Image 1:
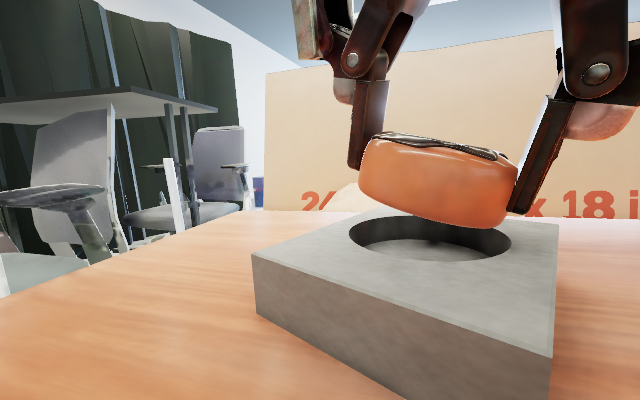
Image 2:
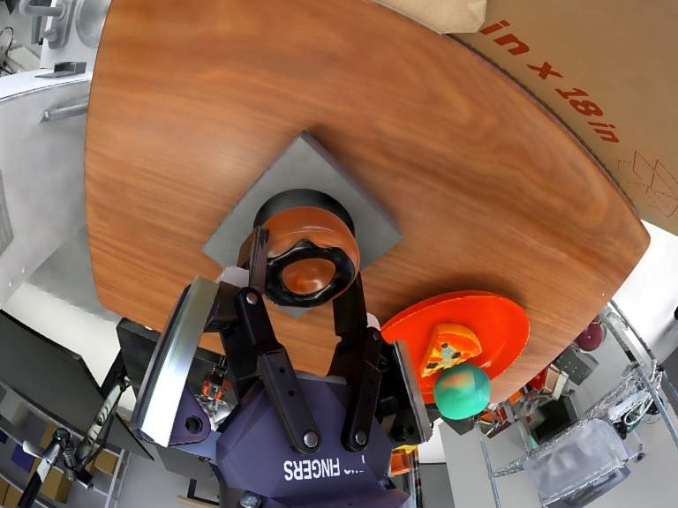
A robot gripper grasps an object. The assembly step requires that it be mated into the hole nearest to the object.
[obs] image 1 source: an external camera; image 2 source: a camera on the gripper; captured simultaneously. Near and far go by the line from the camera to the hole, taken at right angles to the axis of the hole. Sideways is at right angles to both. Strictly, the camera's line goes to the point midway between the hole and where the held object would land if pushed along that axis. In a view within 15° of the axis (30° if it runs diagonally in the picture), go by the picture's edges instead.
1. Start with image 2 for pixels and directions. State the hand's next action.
Swing the object's rear end 14° to the left and 3° toward the viewer, pivoting on its leading end. Then guide it straight in.
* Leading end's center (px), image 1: (423, 203)
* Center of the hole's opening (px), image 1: (422, 232)
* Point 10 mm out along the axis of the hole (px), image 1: (422, 210)
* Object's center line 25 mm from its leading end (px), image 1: (440, 146)
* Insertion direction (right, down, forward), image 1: [0.05, 0.98, 0.17]
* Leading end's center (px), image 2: (301, 248)
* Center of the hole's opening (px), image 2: (303, 237)
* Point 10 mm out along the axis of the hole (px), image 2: (301, 245)
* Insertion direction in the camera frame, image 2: [-0.01, -0.55, 0.84]
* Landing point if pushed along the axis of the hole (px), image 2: (303, 237)
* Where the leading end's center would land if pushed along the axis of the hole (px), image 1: (422, 232)
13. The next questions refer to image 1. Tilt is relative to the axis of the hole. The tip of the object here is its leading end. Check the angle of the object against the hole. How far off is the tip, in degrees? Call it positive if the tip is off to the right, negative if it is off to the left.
-15°
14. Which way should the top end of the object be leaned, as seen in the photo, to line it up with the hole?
Left
